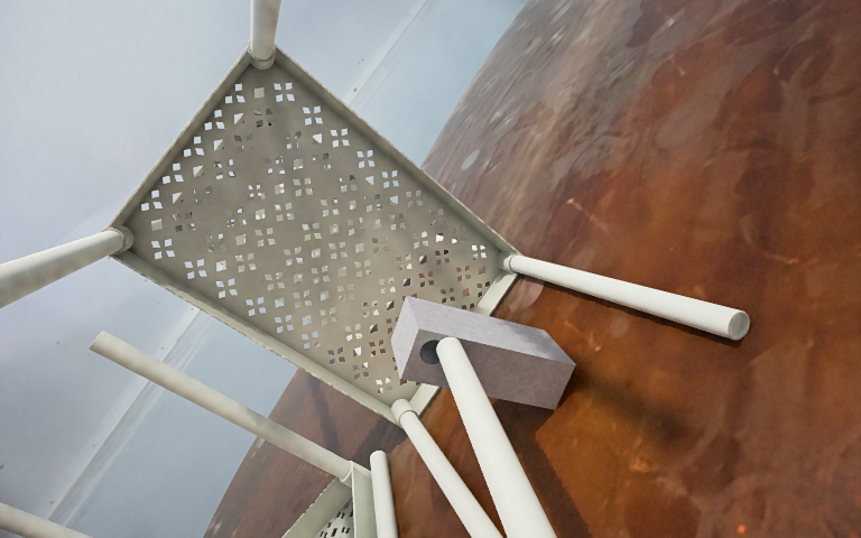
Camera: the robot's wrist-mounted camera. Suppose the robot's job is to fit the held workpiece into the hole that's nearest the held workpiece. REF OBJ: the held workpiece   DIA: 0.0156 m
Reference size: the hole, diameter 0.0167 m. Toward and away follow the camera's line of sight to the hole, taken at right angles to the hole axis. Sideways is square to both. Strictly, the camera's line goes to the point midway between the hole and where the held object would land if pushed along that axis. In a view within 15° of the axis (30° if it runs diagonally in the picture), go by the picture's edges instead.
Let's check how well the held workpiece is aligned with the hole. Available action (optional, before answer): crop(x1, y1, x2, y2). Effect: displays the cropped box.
crop(390, 300, 510, 420)
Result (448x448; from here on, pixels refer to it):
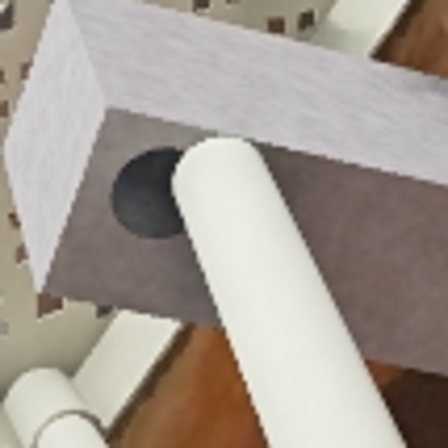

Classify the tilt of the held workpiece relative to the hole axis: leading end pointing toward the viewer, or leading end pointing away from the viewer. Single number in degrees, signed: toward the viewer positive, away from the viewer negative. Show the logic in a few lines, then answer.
If it were straight, the held workpiece would be seen about 31° from end-on
It's seen about 30° from end-on
Its back end leans 31 - 30 = 1° toward the viewer, so its leading end points away from the viewer
Answer: -1
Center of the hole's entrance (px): (161, 193)
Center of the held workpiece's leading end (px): (219, 179)
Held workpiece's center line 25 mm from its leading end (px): (253, 257)
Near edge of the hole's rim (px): (143, 152)
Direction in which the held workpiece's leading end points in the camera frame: [-0.17, -0.32, 0.93]
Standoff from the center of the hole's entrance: 0.2 mm
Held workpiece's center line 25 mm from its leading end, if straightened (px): (256, 258)
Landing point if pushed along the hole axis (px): (219, 178)
